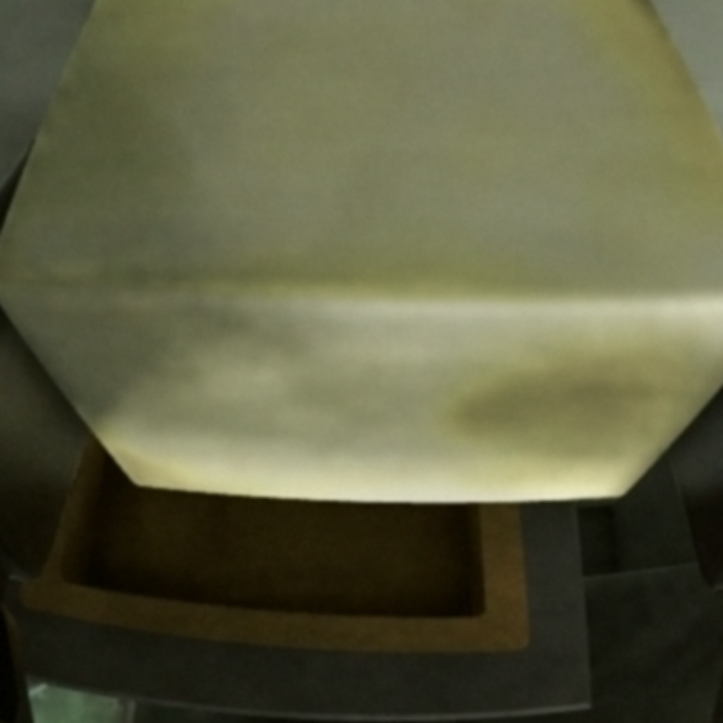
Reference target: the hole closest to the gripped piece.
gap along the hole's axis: 2.16 cm
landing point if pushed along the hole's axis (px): x=371, y=398

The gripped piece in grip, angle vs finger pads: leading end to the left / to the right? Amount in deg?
0°

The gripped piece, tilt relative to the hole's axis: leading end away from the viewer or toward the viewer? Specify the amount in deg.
away, 1°
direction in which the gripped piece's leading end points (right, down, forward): [0.02, 0.64, 0.77]
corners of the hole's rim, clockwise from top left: x=115, y=290, x=466, y=300, x=485, y=615, x=52, y=586
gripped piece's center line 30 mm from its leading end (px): x=385, y=140
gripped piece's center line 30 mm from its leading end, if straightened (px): x=388, y=135
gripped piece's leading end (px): x=376, y=320

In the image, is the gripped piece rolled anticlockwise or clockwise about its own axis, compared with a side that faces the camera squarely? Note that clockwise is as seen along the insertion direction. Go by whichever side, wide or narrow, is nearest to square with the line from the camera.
anticlockwise
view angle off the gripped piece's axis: 31°

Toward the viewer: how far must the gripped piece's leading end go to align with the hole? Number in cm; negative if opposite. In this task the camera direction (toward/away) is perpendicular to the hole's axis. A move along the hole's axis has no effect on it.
+0.58

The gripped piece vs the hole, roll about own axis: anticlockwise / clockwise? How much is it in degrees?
0°

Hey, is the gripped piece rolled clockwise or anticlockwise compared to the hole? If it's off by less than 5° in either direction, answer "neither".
neither
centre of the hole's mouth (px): x=274, y=441
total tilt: 1°
